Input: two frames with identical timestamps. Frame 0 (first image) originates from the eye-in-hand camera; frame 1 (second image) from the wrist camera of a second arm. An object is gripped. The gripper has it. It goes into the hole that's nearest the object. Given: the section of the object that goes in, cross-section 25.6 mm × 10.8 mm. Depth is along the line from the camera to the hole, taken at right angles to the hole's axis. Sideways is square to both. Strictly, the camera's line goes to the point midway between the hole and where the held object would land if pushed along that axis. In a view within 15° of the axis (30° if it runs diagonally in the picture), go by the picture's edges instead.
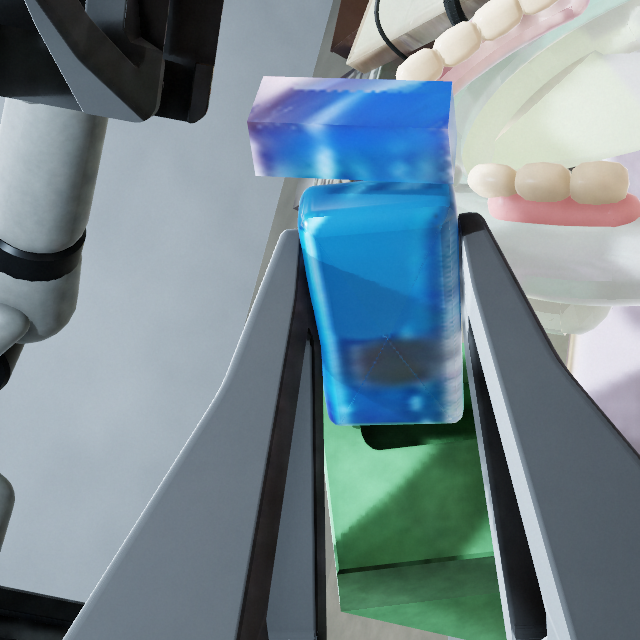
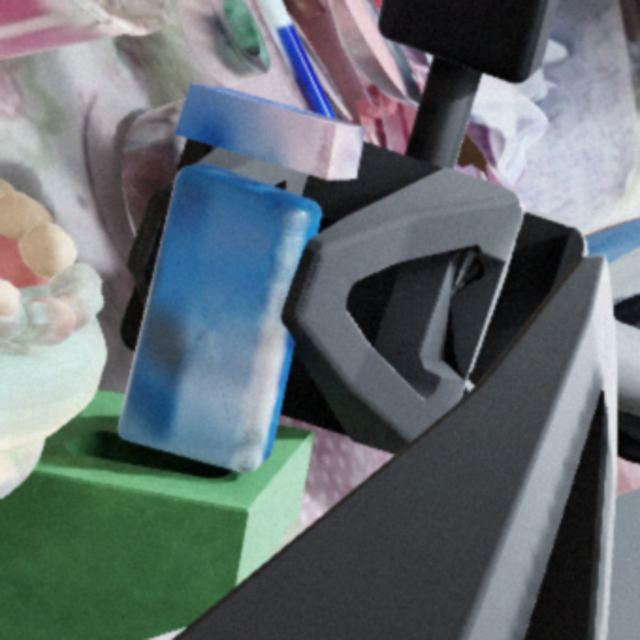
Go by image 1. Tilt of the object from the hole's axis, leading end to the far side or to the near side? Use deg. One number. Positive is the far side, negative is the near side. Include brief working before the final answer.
Leading end at (394, 407)
50 mm back along its center line: (393, 212)
If it were straight, that would be at (401, 214)
The difference has a component of 1.2 px to the far side
At about 4.85 px/mm, that's 1.2 / 4.85 = 0.2 mm
Its tail end leans asin(0.2 / 50) = 0° that way
Answer: 0
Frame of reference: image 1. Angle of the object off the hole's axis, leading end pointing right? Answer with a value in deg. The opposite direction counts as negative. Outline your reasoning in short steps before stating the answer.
Leading end at (394, 407)
50 mm back along its center line: (393, 212)
If it were straight, that would be at (401, 214)
The difference has a component of 8.6 px left
At about 7.1 px/mm, that's 8.6 / 7.1 = 1.2 mm
Its tail end leans asin(1.2 / 50) = 1° that way, so its leading end points right
Answer: 1
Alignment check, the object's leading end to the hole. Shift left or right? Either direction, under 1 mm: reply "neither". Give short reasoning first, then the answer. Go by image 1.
Leading end at (394, 407), hole at (430, 414)
Gap along the axis ≈ 2.0 mm
Pushed straight in, it lands at (394, 412)
Its miss has a component of 36.2 px left
Scale that way ≈ 5.22 px/mm
Offset = 36.2 / 5.22 = 6.9 mm
Answer: Right
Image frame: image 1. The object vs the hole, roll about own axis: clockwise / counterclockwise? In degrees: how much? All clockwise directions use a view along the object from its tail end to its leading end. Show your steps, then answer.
Across its leading end, its midline runs from (330, 408) to (459, 406)
Matched to the hole, that would run from (330, 415) to (458, 399)
So it's rolled about 8° clockwise
Answer: 8° clockwise
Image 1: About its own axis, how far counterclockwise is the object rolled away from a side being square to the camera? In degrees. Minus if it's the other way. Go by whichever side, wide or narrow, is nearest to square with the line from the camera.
1
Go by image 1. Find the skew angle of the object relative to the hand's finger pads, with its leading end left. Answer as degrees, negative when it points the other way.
4
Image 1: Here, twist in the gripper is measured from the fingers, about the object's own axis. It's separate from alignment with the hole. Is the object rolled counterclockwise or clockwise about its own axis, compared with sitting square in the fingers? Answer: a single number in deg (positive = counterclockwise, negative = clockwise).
-1
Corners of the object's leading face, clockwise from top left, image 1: (330, 389), (457, 387), (461, 427), (329, 429)
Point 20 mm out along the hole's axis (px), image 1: (437, 352)
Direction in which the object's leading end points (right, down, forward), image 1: [0.08, 0.64, 0.76]
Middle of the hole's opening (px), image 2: (154, 454)
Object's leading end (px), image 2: (193, 453)
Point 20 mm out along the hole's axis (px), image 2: (171, 349)
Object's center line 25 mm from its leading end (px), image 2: (217, 323)
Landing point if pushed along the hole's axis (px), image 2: (191, 463)
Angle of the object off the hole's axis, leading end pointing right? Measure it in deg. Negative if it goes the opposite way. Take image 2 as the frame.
-1
